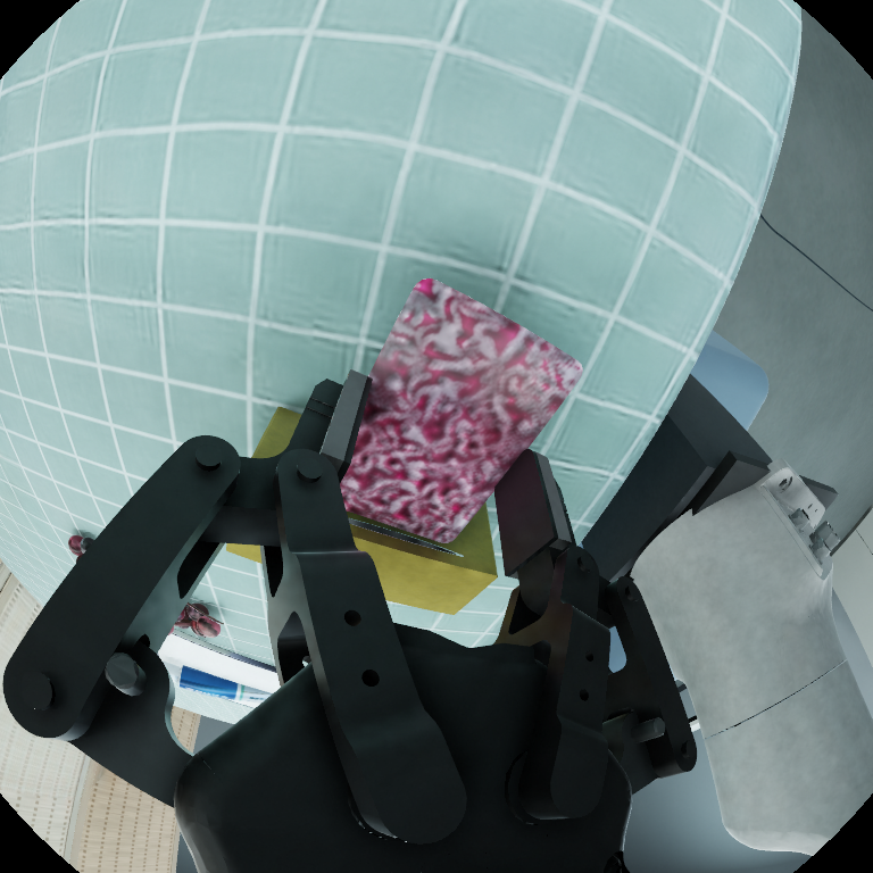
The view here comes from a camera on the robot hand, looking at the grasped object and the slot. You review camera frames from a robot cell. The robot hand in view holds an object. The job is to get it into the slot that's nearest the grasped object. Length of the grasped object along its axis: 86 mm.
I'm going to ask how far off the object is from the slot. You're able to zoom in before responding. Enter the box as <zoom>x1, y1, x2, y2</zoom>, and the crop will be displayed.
<zoom>200, 260, 560, 620</zoom>
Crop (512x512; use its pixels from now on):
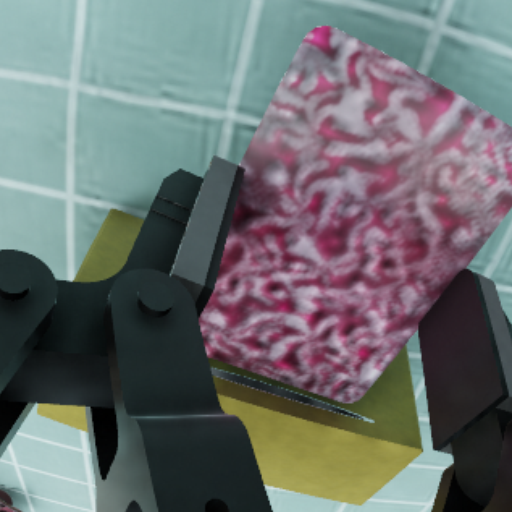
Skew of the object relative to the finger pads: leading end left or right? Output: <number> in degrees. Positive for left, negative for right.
0
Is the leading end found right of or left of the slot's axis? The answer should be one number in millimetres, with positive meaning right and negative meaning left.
-3.4
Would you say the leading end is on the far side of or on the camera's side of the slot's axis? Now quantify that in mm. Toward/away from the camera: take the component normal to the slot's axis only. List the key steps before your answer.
Leading end at (260, 375), slot at (267, 388)
Gap along the axis ≈ 2.2 mm
Pushed straight in, it lands at (257, 380)
Its miss has a component of 1.1 px away from the camera
Scale that way ≈ 2.73 px/mm
Offset = 1.1 / 2.73 = 0.4 mm
So: 0.4 mm to the far side
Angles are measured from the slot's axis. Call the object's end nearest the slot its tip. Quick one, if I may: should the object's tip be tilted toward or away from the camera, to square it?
Away
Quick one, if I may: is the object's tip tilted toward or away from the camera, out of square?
Toward
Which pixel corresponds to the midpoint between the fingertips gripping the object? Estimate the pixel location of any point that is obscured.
(342, 258)
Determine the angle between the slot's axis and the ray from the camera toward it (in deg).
43
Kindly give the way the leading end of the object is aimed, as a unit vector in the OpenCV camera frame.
[-0.47, 0.75, 0.47]
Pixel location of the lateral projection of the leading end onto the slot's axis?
(270, 383)
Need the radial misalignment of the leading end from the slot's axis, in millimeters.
3.4
